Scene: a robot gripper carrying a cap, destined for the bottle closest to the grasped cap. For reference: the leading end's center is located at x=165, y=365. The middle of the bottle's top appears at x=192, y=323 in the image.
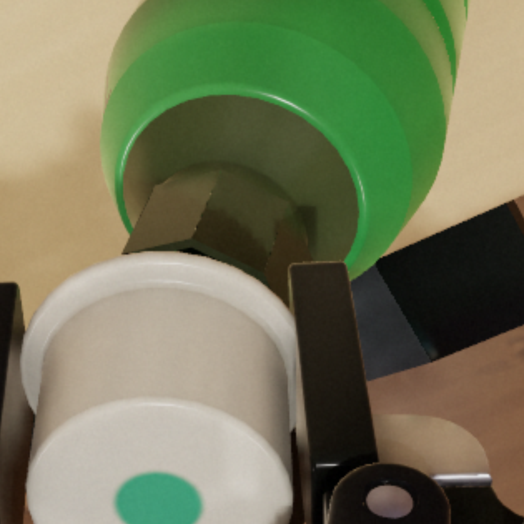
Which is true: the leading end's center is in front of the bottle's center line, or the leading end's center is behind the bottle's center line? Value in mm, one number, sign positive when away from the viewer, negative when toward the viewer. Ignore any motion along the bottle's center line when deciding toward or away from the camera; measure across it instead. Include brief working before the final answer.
Leading end at x=165, y=365, bottle at x=192, y=323
Gap along the axis ≈ 31.0 mm
Pushed straight on, it lands at x=218, y=232
Its miss has a component of 93.5 px toward the viewer
Scale that way ≈ 5.62 px/mm
Offset = 93.5 / 5.62 = 16.6 mm
So: -16.6
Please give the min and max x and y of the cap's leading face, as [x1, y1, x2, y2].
[22, 247, 310, 472]
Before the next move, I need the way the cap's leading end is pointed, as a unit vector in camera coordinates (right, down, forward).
[0.07, -0.52, 0.85]
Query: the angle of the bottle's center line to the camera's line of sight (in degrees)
38 degrees
